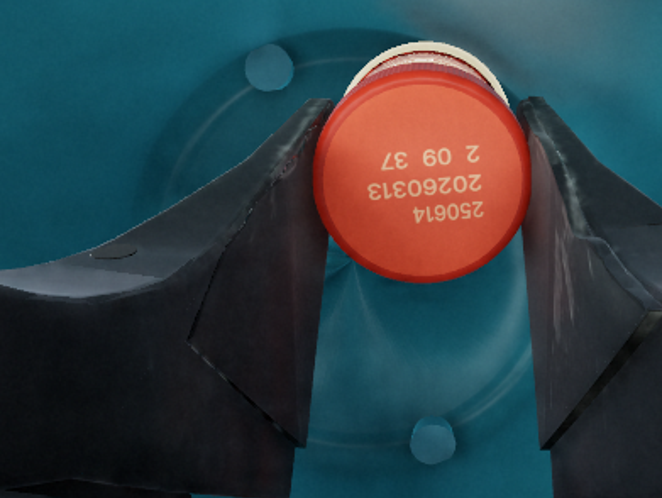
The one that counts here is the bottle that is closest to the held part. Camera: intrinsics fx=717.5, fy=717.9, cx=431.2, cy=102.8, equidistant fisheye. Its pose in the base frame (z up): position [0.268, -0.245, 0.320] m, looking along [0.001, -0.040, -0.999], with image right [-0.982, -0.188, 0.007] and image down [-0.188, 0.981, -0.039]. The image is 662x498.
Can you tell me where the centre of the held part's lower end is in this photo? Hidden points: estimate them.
(422, 166)

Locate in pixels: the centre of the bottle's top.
(423, 134)

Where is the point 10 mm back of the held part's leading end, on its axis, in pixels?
(422, 181)

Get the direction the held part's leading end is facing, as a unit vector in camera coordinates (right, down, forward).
[-0.02, -0.17, 0.99]

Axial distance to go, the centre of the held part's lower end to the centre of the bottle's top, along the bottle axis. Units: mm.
Hard to tell from nearly end-on: roughly 19 to 36 mm. A look from the side would settle it.

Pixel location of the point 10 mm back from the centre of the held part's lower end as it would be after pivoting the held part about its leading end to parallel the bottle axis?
(422, 169)

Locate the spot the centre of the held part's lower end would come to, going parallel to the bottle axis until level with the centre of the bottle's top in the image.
(423, 161)

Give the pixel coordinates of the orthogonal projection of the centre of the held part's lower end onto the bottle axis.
(422, 134)

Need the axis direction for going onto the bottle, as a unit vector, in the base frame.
[0.00, 0.00, -1.00]

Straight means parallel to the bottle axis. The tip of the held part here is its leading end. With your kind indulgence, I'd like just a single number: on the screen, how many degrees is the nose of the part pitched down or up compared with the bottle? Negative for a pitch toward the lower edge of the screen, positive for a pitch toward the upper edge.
+12°

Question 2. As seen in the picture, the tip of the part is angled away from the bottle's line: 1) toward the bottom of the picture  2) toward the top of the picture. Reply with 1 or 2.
2

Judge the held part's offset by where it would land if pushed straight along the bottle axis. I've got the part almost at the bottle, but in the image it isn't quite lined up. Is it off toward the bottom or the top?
bottom

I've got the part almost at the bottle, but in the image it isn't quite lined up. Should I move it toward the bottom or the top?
top

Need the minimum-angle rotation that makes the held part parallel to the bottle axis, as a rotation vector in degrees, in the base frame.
[12, 3, 0]
